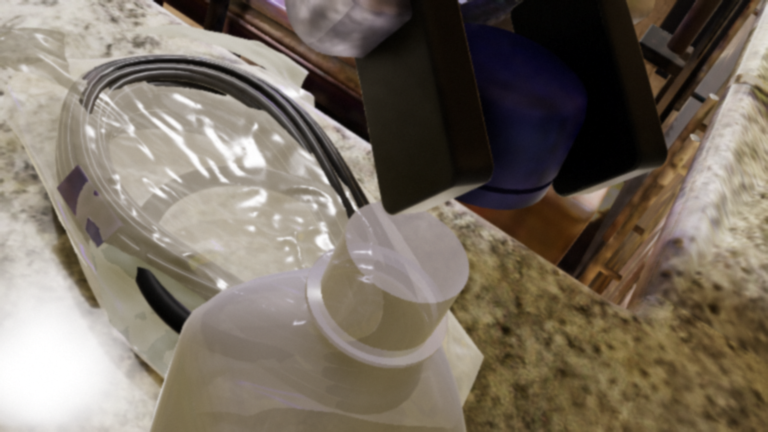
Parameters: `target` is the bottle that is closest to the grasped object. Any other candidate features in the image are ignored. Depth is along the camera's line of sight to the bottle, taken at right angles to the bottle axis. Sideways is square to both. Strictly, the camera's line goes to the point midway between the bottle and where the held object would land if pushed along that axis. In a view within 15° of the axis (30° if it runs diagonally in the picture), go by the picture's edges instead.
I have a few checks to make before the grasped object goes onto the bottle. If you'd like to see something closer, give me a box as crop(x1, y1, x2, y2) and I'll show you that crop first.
crop(210, 0, 640, 430)
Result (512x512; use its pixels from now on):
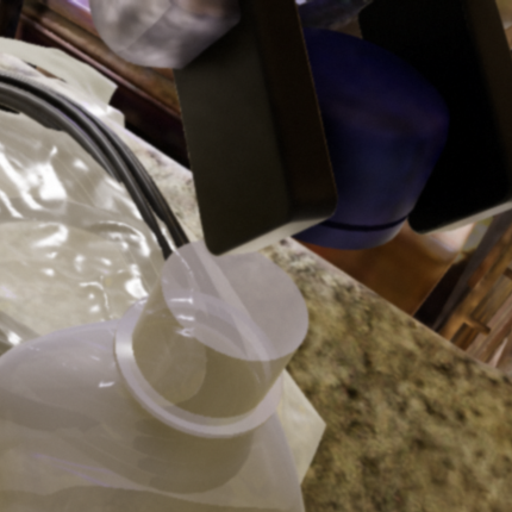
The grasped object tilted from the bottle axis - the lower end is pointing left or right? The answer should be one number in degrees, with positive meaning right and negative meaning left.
+4.7
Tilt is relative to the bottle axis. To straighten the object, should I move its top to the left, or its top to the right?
Top to the right
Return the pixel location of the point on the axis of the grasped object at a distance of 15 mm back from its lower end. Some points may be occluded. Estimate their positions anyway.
[343, 98]
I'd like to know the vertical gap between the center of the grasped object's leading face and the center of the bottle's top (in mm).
25
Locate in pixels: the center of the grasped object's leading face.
[307, 183]
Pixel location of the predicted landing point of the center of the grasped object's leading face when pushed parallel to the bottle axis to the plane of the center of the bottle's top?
[246, 294]
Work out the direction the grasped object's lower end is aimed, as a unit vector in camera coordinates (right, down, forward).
[-0.28, 0.76, 0.59]
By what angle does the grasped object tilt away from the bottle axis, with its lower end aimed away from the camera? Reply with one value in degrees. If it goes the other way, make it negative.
-4.8
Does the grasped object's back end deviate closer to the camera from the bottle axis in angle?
no
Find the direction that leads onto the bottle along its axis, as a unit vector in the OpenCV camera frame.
[-0.33, 0.68, 0.66]
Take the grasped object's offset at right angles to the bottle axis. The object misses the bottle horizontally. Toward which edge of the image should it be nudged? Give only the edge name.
left
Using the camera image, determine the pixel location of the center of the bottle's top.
[236, 296]
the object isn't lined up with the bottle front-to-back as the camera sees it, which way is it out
back, away from the camera
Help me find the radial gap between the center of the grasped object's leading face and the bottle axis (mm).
2
